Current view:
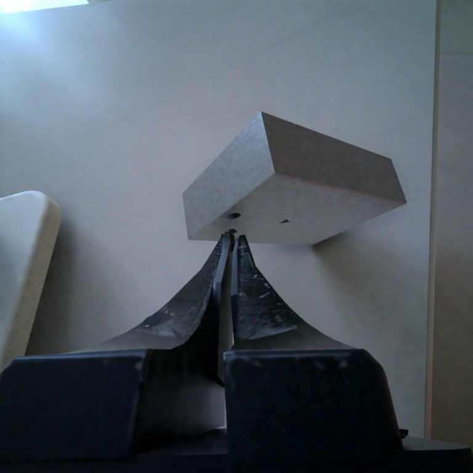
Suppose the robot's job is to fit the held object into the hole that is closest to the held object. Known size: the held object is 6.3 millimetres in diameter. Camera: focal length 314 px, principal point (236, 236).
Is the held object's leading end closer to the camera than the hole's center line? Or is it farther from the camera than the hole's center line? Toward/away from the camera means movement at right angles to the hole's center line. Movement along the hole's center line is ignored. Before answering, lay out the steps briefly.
Leading end at (230, 229), hole at (233, 216)
Gap along the axis ≈ 3.4 mm
Pushed straight in, it lands at (229, 223)
Its miss has a component of 6.3 px farther from the camera
Scale that way ≈ 0.76 px/mm
Offset = 6.3 / 0.76 = 8.3 mm
So: farther
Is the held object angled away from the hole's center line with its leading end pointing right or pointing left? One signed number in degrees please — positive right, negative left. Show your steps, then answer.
Leading end at (230, 229)
10 mm back along its center line: (233, 249)
If it were straight, that would be at (233, 248)
The difference has a component of 0.3 px right
At about 2.08 px/mm, that's 0.3 / 2.08 = 0.1 mm
Its rear end leans asin(0.1 / 10) = 1° that way, so its leading end points left
So: -1
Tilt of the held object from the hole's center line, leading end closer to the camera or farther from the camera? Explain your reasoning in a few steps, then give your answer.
If it were straight, the held object would be seen about 71° from end-on
It's seen about 83° from end-on
Its rear end leans 83 - 71 = 12° farther from the camera, so its leading end points closer to the camera
So: closer
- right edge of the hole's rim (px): (241, 214)
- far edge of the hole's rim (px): (234, 218)
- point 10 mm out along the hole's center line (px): (237, 236)
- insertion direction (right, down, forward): [-0.16, -0.94, 0.31]
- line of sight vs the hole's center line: 68°
